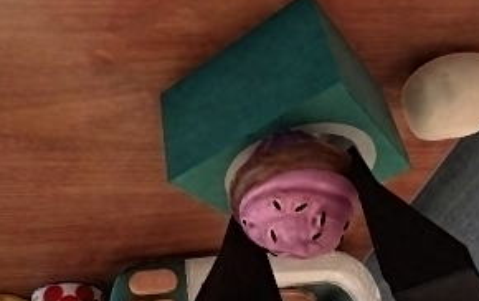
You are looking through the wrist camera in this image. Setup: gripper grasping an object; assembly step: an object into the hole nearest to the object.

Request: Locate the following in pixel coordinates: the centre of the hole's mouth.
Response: (300, 173)
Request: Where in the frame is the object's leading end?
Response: (286, 151)
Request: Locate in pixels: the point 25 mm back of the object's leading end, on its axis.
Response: (295, 196)
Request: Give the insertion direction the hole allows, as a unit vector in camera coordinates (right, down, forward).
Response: [-0.13, -0.85, 0.51]
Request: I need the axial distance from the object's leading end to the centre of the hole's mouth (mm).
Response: 2.7
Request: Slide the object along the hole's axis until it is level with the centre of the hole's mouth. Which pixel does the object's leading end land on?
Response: (284, 146)
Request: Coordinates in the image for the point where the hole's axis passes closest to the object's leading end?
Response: (301, 178)
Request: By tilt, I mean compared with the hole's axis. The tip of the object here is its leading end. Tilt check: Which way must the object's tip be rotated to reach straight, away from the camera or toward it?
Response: The tip must be rotated 9° toward the camera.
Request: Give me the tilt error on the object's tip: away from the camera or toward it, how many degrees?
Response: Away from the camera, 9°
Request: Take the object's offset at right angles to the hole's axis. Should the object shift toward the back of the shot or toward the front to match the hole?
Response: Toward the back
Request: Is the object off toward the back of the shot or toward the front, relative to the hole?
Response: Toward the front
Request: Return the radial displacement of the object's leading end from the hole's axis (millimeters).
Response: 23.6
